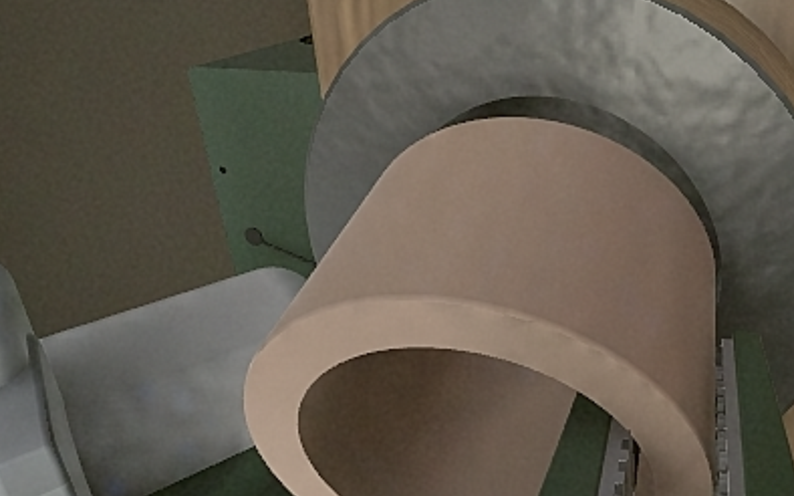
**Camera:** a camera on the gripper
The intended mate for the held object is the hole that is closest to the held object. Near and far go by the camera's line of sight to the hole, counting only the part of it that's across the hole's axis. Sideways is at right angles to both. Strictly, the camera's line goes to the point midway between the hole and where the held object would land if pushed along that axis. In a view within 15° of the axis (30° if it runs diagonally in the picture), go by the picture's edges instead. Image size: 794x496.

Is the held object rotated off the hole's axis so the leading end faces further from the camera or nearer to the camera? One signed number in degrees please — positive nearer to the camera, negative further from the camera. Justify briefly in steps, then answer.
If it were straight, the held object would be seen about 35° from end-on
It's seen about 44° from end-on
Its tail end leans 44 - 35 = 9° further from the camera, so its leading end points nearer to the camera
Final answer: +9

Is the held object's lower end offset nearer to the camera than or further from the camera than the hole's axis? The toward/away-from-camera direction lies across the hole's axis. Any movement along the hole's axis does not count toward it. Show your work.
Leading end at (537, 268), hole at (549, 261)
Gap along the axis ≈ 10.3 mm
Pushed straight in, it lands at (551, 248)
Its miss has a component of 12.1 px nearer to the camera
Scale that way ≈ 3.52 px/mm
Offset = 12.1 / 3.52 = 3.4 mm
Final answer: Nearer

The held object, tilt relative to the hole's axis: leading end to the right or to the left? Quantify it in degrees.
Left, 12 degrees
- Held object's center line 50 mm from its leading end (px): (473, 472)
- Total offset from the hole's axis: 3.7 mm
